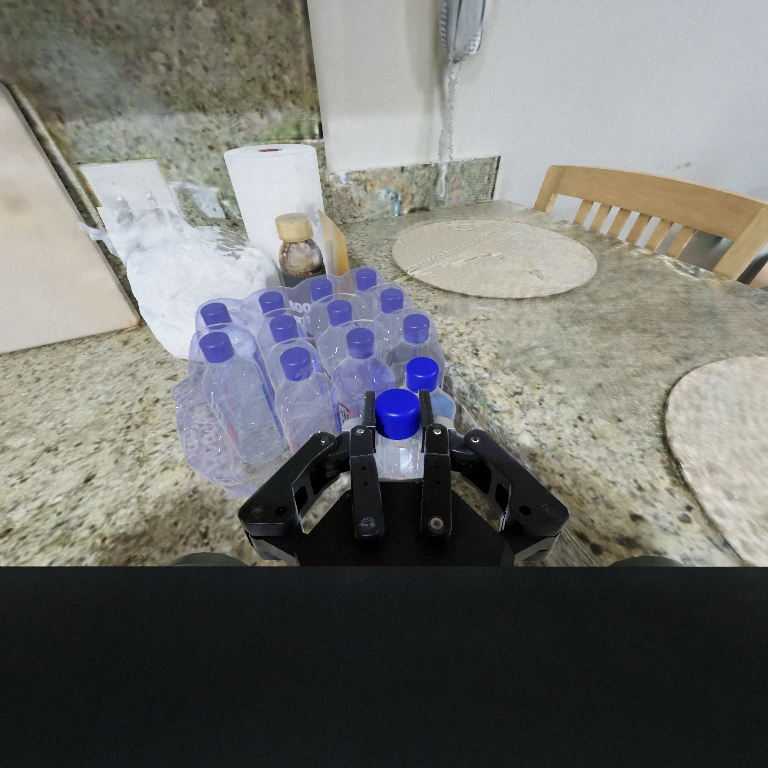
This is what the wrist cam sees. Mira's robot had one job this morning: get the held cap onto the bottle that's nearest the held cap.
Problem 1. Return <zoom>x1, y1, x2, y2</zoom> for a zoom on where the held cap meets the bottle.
<zoom>360, 380, 460, 480</zoom>
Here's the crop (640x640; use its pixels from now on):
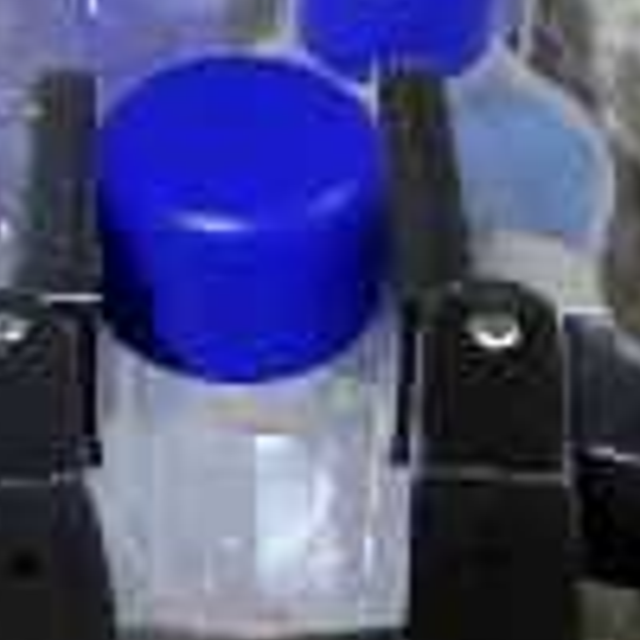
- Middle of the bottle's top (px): (219,390)
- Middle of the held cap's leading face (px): (237,284)
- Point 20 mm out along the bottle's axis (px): (219,271)
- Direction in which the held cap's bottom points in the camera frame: [0.01, 0.82, 0.57]
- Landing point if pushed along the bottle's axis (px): (235,389)
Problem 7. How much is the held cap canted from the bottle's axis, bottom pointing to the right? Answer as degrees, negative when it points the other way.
0
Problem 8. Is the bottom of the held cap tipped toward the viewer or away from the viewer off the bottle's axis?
Toward
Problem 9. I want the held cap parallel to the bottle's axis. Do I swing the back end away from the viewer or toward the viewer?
Toward
